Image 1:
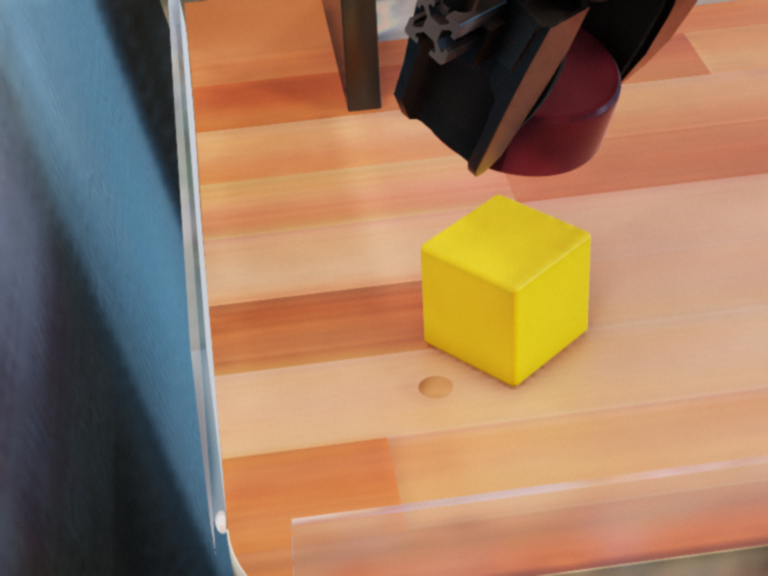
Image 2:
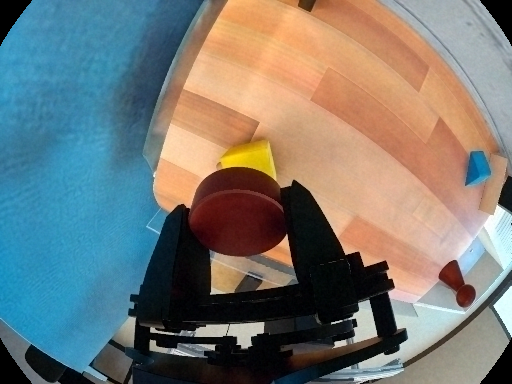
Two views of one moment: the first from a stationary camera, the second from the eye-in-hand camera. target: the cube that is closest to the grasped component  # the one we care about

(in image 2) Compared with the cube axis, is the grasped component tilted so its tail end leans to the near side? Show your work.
Leading end at (239, 203)
10 mm back along its center line: (238, 219)
If it were straight, that would be at (236, 214)
The difference has a component of 4.0 px to the far side
At about 1.96 px/mm, that's 4.0 / 1.96 = 2.0 mm
Its tail end leans asin(2.0 / 10) = 12° that way, so its leading end points to the near side
Answer: No

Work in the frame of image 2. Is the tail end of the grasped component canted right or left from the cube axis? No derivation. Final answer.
Right

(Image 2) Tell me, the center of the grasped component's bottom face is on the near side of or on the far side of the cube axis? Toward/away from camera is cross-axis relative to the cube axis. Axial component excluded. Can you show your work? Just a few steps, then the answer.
Image 2: leading end at (239, 203), cube at (248, 174)
Image 1: leading end at (509, 117), cube at (505, 238)
Let g be the gap along the axis, d the offset away from image 2's camera, and s the offset to the right in image 2
s ≈ 0.4 mm
In image 2 it looks 13.9 mm out along the axis: 0.36 g + 0.93 d = 13.9
In image 1 it looks 26.7 mm out along the axis: 0.83 g - 0.53 d + 0.18 s = 26.7
Solving: g = 33.4 mm, d = 2.0 mm
Answer: Far side
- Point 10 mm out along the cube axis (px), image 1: (505, 202)
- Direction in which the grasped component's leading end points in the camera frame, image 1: [-0.19, 0.70, 0.69]
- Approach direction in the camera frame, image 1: [0.05, 0.81, 0.58]
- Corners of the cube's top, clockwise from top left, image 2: (219, 157), (266, 147), (276, 191), (232, 199)
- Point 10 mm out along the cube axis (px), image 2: (246, 180)
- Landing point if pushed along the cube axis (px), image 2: (248, 177)
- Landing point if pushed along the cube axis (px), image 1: (509, 242)

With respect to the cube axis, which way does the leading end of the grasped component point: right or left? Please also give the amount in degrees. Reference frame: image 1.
Left, 14°

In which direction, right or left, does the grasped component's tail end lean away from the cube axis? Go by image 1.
Right
